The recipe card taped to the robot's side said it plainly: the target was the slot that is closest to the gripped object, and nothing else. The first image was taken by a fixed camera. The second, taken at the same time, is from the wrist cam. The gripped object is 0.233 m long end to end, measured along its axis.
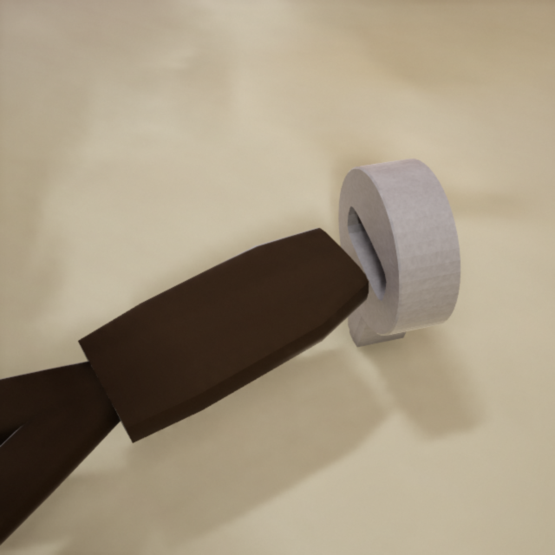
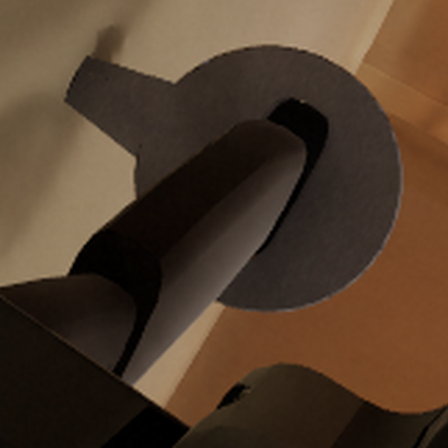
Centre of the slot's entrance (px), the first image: [365, 252]
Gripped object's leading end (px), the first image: [342, 262]
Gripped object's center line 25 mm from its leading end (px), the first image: [276, 299]
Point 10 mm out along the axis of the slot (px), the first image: [335, 257]
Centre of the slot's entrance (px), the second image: [265, 179]
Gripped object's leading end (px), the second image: [255, 186]
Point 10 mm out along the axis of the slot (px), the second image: [261, 180]
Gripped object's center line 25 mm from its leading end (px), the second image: [212, 226]
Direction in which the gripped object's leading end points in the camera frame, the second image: [0.40, -0.30, 0.87]
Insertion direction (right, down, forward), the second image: [0.19, -0.03, 0.98]
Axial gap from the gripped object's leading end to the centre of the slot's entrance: 8 mm
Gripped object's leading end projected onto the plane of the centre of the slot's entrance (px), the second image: [258, 185]
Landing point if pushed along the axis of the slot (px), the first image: [367, 257]
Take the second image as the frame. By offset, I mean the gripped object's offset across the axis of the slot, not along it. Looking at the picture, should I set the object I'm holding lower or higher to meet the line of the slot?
higher
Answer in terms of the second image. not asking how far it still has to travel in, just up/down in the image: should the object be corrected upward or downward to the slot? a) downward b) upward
b
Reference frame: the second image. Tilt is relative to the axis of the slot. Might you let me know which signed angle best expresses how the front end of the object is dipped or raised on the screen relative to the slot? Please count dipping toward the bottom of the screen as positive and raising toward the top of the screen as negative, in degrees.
-15°
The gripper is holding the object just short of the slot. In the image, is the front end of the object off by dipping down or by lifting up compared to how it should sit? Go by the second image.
up
